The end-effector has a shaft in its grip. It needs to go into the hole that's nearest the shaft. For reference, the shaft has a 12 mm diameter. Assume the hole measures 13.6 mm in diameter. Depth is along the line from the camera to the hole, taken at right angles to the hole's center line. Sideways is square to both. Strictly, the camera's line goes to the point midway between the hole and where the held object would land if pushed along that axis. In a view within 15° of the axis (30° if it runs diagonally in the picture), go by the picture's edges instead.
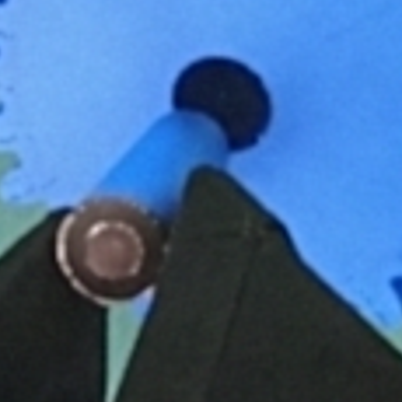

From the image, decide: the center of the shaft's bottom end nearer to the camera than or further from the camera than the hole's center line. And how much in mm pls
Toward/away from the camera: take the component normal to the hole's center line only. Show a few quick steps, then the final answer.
Leading end at (185, 152), hole at (221, 104)
Gap along the axis ≈ 5.5 mm
Pushed straight in, it lands at (198, 135)
Its miss has a component of 38.5 px further from the camera
Scale that way ≈ 6.25 px/mm
Offset = 38.5 / 6.25 = 6.2 mm
Answer: Further, 6.2 mm

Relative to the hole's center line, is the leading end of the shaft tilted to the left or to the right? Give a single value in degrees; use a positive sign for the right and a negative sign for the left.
0

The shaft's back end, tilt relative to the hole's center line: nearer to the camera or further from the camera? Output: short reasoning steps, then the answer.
Leading end at (185, 152)
50 mm back along its center line: (113, 251)
If it were straight, that would be at (37, 349)
The difference has a component of 109.5 px nearer to the camera
At about 7.27 px/mm, that's 109.5 / 7.27 = 15.1 mm
Its back end leans asin(15.1 / 50) = 18° that way, so its leading end points further from the camera
Answer: Nearer
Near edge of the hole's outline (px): (248, 69)
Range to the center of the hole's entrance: 19.3 cm
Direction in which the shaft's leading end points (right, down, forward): [0.24, -0.24, 0.94]
